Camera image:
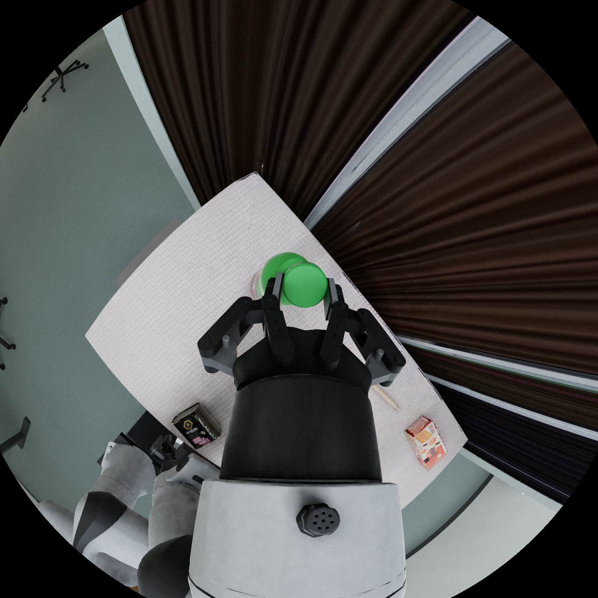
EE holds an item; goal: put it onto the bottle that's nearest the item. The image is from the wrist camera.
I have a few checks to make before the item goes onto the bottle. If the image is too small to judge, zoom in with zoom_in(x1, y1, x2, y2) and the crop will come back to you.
zoom_in(230, 240, 330, 340)
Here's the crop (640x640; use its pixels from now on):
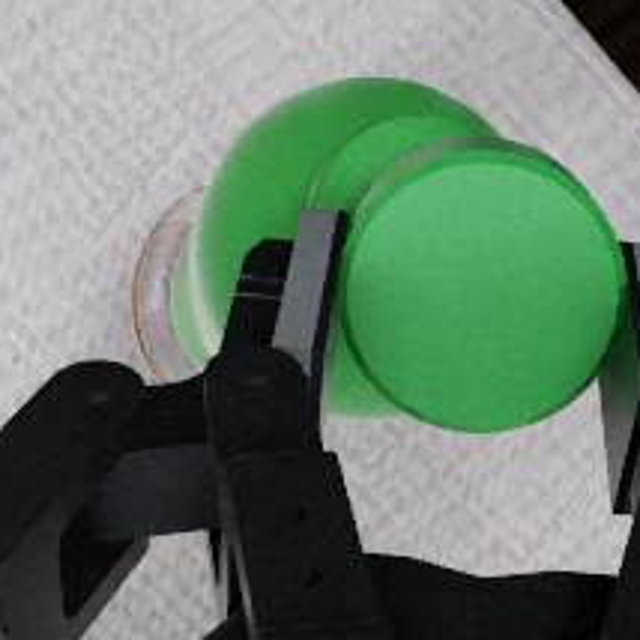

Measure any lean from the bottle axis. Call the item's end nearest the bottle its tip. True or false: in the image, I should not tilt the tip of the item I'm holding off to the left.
False

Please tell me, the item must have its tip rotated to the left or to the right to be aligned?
To the left.

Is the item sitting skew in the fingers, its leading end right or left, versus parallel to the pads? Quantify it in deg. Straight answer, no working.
0°

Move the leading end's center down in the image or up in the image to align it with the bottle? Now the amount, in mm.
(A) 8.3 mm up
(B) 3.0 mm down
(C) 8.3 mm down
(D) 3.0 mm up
A

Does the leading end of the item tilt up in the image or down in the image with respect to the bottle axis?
Up
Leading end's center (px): [478, 270]
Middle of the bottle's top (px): [423, 220]
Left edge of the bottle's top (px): [315, 218]
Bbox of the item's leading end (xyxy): [343, 137, 612, 399]
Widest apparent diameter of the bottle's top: 215 px
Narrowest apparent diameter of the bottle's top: 207 px
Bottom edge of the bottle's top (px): [423, 329]
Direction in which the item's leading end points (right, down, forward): [-0.02, -0.28, 0.96]
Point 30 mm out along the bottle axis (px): [468, 199]
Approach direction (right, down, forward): [-0.21, -0.01, 0.98]

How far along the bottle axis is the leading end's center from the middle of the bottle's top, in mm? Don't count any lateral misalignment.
Can't tell exactly from nearly end-on: probably 0 to 16 mm. A side view would help.
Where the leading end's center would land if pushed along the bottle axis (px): [463, 274]
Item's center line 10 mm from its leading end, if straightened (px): [494, 266]
